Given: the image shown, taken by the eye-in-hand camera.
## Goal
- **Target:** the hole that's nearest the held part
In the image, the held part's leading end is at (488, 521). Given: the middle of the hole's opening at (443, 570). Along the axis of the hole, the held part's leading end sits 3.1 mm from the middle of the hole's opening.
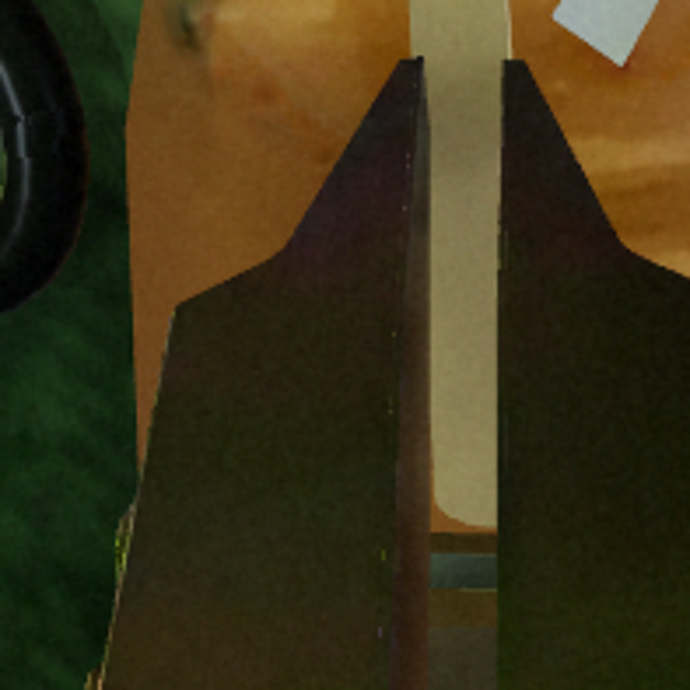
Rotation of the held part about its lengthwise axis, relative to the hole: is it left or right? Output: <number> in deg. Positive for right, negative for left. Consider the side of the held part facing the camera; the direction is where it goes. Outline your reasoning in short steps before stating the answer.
Across its leading end, its midline runs from (449, 520) to (528, 523)
Matched to the hole, that would run from (448, 521) to (528, 522)
So it's rolled about 2° left
Answer: -2

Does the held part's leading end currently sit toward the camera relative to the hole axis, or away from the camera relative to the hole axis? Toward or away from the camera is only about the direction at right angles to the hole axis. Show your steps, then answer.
Leading end at (488, 521), hole at (443, 570)
Gap along the axis ≈ 3.1 mm
Pushed straight in, it lands at (489, 542)
Its miss has a component of 23.9 px away from the camera
Scale that way ≈ 8.54 px/mm
Offset = 23.9 / 8.54 = 2.8 mm
Answer: Away

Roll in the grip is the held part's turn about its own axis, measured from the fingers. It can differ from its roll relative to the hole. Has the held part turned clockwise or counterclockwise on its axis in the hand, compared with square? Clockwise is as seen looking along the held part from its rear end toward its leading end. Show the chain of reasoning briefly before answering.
Across its leading end, its midline runs from (449, 520) to (528, 523)
Square in the fingers, that would run from (448, 523) to (528, 520)
So it's rolled about 6° clockwise
Answer: Clockwise

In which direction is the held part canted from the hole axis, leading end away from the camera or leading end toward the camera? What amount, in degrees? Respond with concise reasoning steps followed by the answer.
If it were straight, the held part would be seen about 39° from end-on
It's seen about 44° from end-on
Its rear end leans 44 - 39 = 5° away from the camera, so its leading end points toward the camera
Answer: Toward, 5 degrees
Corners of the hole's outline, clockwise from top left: (383, 553), (506, 555), (504, 588), (378, 585)
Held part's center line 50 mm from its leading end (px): (461, 41)
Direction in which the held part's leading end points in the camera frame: [0.00, 0.78, 0.63]
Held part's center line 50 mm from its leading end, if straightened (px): (463, 76)
